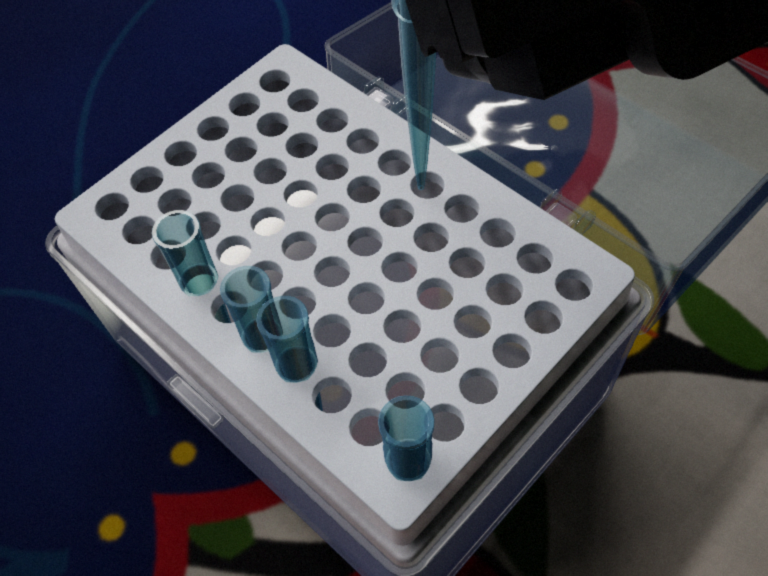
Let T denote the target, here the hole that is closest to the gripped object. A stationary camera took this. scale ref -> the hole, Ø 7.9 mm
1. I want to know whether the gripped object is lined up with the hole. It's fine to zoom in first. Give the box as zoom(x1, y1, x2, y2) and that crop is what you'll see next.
zoom(350, 70, 530, 250)
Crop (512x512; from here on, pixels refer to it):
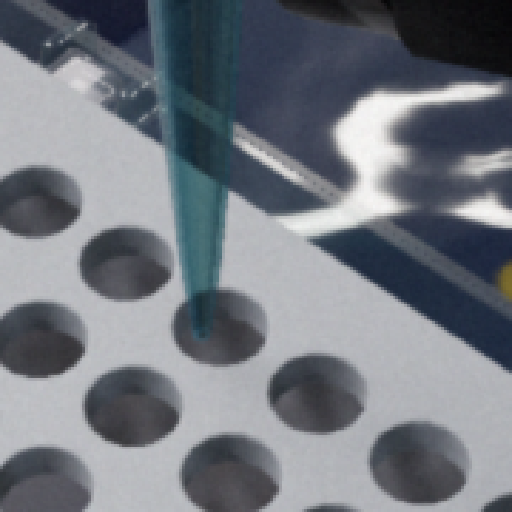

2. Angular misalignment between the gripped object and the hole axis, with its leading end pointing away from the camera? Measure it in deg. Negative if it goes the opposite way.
0

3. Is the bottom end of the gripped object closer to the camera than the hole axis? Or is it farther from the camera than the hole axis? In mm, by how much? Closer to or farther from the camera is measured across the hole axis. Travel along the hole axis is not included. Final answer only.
2.6 mm closer

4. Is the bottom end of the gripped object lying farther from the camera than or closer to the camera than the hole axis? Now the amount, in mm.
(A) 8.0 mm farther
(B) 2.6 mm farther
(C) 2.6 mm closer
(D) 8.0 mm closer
C

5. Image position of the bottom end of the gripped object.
(201, 335)

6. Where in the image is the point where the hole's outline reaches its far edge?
(220, 289)

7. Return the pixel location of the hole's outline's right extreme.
(269, 325)

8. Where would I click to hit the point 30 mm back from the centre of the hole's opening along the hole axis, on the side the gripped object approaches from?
(217, 64)

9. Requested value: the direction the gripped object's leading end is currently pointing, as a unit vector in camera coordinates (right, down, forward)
[0.05, 0.52, 0.85]

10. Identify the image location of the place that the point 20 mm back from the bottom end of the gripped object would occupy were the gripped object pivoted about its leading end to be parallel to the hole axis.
(197, 166)

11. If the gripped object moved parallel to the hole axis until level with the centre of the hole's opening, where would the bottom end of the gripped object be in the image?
(202, 352)
